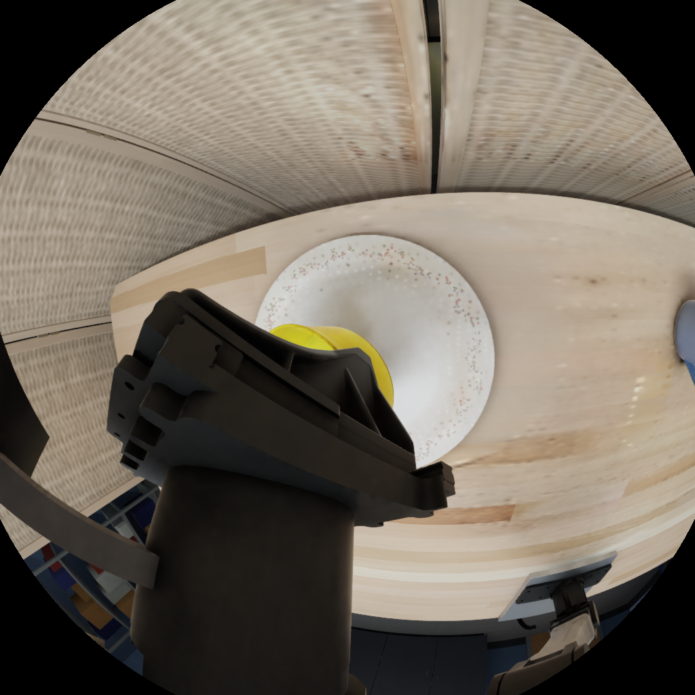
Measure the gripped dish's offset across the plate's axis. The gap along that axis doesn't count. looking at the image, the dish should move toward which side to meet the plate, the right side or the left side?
the right side
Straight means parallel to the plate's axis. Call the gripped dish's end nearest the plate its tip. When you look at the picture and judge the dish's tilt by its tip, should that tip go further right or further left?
The tip should go further left.
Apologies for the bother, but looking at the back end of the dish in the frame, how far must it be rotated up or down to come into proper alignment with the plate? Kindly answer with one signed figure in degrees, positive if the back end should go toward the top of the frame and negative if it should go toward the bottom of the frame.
+4.2°
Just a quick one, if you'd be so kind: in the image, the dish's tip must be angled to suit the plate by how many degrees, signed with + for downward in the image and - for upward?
+4.2°
